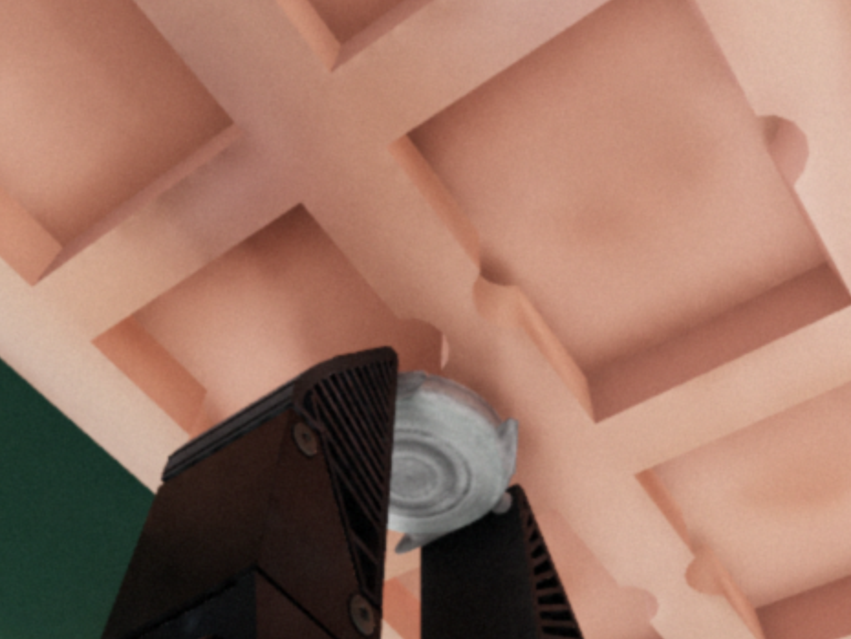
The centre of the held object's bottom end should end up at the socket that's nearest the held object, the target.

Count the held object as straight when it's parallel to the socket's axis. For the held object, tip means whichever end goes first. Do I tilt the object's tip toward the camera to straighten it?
No.
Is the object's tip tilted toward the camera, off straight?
Yes.
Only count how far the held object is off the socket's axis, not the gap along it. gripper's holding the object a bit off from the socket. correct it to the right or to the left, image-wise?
to the left
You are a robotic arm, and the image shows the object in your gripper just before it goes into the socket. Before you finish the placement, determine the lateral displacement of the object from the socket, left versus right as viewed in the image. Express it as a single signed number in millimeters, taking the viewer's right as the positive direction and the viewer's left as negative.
+24 mm
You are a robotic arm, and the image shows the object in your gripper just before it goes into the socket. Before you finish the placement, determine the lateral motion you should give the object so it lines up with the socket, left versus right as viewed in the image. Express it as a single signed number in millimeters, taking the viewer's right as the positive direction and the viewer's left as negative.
-24 mm
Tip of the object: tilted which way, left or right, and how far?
4° to the right
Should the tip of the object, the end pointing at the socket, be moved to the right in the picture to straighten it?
No
